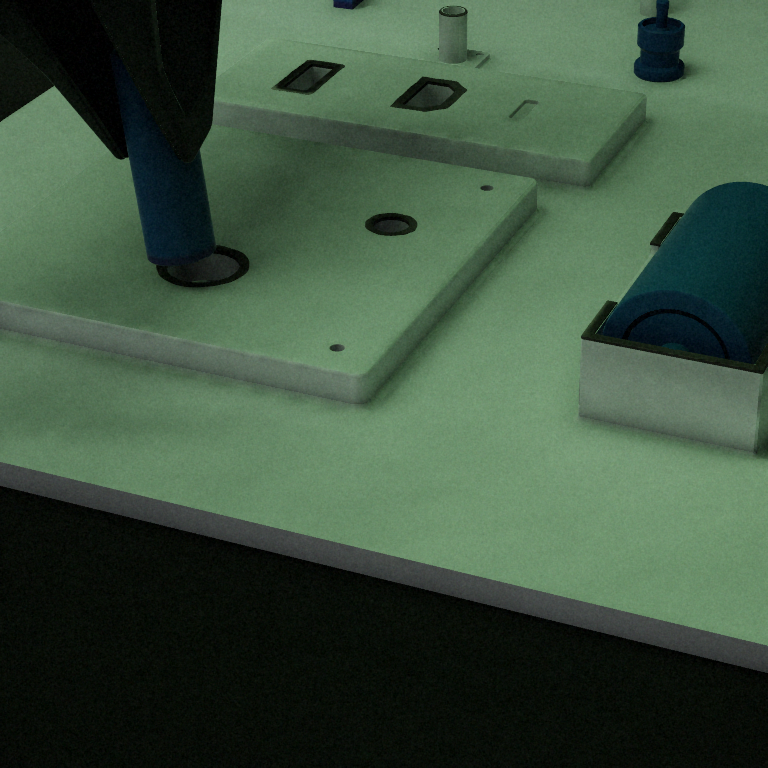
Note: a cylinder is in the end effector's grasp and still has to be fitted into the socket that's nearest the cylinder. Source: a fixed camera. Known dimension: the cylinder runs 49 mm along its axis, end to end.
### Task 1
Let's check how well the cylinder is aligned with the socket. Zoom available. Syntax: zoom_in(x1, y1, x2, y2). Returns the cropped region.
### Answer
zoom_in(70, 20, 380, 330)
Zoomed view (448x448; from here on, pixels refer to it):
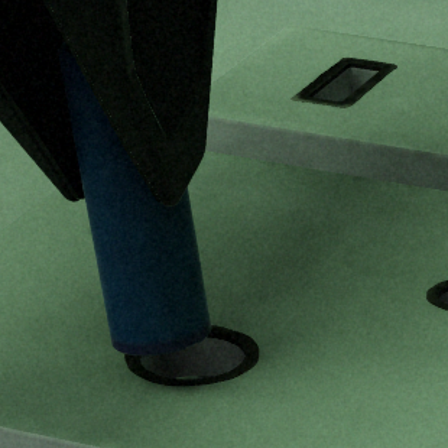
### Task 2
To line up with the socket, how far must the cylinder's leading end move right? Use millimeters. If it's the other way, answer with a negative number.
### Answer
4.7
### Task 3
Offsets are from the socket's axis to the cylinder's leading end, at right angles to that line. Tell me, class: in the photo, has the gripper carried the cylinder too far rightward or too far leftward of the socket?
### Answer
It has carried it too far leftward.
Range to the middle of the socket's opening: 50.5 cm
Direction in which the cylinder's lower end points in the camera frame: [0.13, 0.91, 0.40]
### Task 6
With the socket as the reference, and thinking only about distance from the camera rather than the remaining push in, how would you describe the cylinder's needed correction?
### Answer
Further from the camera
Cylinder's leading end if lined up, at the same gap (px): [190, 319]
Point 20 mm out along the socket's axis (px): [186, 242]
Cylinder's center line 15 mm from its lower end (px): [146, 249]
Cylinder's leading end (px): [162, 338]
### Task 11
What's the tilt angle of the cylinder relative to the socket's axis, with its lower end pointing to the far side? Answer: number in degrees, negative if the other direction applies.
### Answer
-7
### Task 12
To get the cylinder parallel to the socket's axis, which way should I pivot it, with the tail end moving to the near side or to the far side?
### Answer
Near side
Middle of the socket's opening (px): [192, 355]
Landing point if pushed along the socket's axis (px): [164, 374]
